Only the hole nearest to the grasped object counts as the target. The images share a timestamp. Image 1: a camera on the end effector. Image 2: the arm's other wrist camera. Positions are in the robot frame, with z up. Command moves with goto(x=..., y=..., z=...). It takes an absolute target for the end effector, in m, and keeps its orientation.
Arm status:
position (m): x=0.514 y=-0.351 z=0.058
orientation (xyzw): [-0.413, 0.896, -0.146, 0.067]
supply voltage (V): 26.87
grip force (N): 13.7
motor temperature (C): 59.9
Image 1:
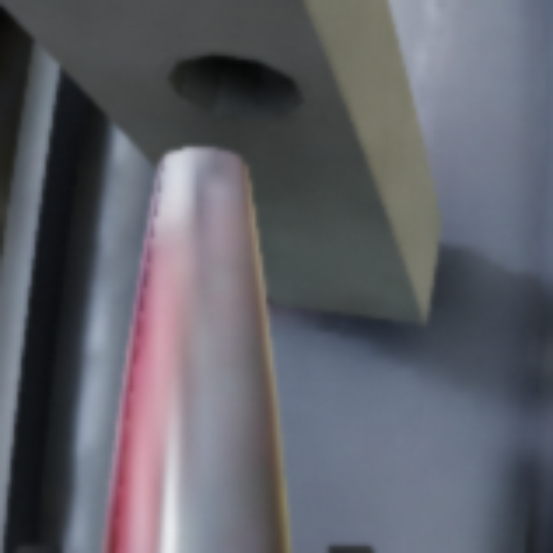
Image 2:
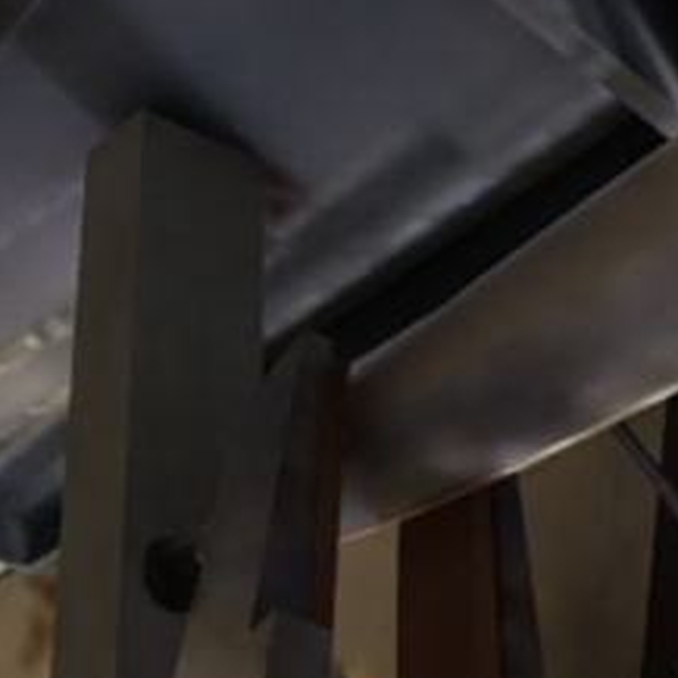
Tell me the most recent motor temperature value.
59.9 C
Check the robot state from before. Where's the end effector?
x=0.514 y=-0.351 z=0.058
